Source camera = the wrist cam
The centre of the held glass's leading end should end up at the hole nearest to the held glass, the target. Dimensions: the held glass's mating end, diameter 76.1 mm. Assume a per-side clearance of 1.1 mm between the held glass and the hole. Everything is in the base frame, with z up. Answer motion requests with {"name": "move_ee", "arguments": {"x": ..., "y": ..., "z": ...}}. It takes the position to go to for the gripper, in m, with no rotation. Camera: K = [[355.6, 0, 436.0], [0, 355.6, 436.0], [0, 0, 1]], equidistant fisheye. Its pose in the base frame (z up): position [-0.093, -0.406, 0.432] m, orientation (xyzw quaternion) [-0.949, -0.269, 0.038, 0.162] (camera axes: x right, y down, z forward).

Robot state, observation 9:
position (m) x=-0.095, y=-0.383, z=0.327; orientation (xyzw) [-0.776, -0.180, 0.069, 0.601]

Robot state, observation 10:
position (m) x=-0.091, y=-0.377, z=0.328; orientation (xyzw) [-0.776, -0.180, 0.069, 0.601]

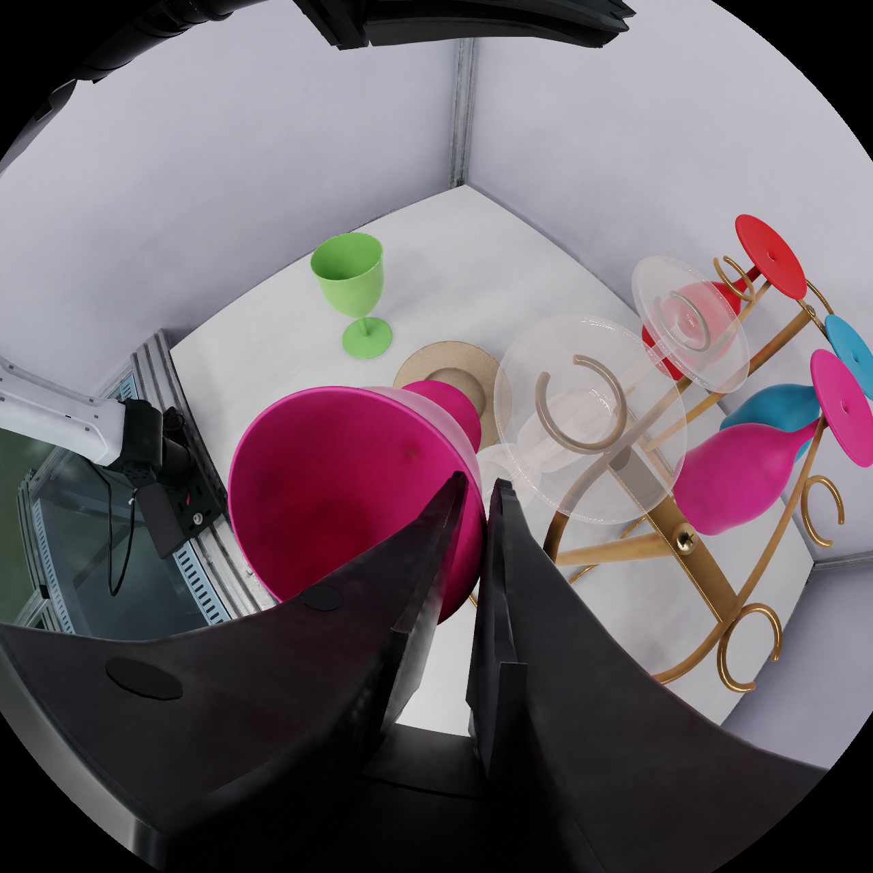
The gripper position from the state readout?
x=-0.091, y=-0.377, z=0.328
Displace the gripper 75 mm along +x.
{"name": "move_ee", "arguments": {"x": -0.016, "y": -0.377, "z": 0.328}}
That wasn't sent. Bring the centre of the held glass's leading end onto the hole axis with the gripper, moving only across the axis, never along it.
{"name": "move_ee", "arguments": {"x": -0.089, "y": -0.377, "z": 0.328}}
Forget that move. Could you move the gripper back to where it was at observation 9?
{"name": "move_ee", "arguments": {"x": -0.095, "y": -0.383, "z": 0.327}}
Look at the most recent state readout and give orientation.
[-0.776, -0.180, 0.069, 0.601]
